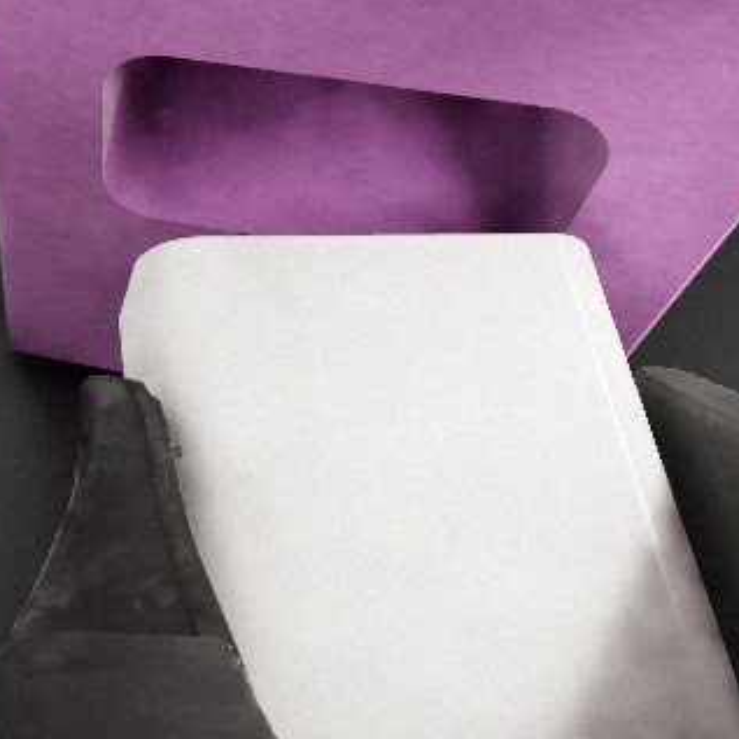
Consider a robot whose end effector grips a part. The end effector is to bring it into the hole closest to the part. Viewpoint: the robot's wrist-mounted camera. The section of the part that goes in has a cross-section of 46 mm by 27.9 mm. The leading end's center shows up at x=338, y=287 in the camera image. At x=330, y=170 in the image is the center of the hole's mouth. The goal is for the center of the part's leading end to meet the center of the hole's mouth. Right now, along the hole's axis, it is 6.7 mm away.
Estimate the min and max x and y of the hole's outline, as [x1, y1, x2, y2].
[102, 55, 604, 272]

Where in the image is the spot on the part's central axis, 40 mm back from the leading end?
x=425, y=713

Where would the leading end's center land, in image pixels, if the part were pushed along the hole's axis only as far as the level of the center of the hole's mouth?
x=340, y=235

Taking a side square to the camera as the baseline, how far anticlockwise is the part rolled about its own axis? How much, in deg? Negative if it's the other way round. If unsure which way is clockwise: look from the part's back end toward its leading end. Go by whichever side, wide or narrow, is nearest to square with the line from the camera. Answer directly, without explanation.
-19

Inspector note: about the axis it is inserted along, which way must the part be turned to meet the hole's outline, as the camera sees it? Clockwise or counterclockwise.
counterclockwise

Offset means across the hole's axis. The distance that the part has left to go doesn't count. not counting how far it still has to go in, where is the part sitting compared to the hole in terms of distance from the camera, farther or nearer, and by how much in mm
farther, 12.1 mm

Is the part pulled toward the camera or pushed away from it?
pushed

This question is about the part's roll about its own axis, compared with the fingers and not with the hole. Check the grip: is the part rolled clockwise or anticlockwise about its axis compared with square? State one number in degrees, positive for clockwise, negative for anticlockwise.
0

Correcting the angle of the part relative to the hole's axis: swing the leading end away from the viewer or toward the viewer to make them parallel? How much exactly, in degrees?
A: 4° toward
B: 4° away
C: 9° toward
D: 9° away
D

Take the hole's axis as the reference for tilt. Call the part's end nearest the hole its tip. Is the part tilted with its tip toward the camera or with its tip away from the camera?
It's tilted 9° with its tip toward the camera.

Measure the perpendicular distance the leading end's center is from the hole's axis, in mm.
12.2 mm
